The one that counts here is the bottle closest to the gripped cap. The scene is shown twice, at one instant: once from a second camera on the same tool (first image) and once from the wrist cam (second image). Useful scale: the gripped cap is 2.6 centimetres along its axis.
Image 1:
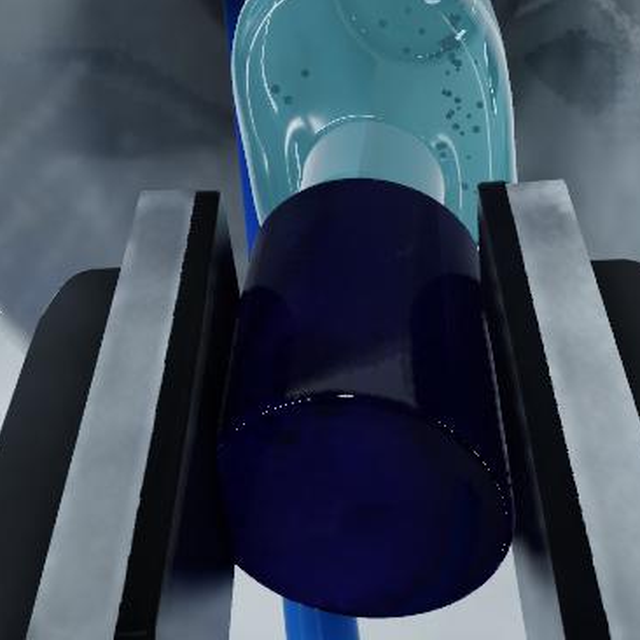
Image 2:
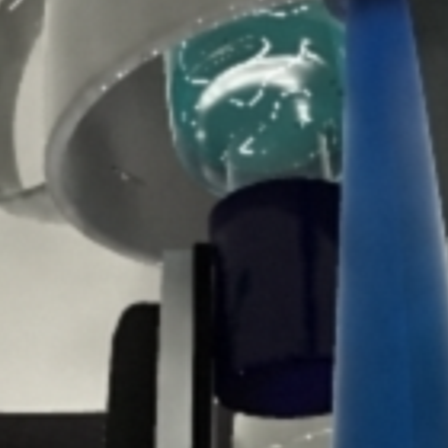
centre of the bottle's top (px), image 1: (373, 186)
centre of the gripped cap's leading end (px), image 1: (365, 272)
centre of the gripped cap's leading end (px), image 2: (286, 218)
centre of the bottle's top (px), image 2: (274, 148)
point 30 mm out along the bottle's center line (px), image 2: (302, 337)
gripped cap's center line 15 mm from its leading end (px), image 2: (295, 313)
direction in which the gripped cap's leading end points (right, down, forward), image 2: [-0.08, -0.73, 0.68]
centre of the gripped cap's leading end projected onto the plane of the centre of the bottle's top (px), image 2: (274, 141)
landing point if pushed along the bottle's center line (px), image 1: (375, 202)
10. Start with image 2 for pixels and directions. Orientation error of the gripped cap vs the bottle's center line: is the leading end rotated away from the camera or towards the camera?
away
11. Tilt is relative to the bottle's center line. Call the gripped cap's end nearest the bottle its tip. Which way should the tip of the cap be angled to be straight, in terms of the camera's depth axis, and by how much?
Toward the camera, 5°
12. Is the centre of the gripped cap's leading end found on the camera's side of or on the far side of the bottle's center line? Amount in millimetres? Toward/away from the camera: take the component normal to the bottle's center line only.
1.9 mm to the camera's side
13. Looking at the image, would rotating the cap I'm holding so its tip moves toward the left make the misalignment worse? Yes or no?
No
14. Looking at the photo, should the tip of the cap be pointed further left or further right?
It should be pointed further left.
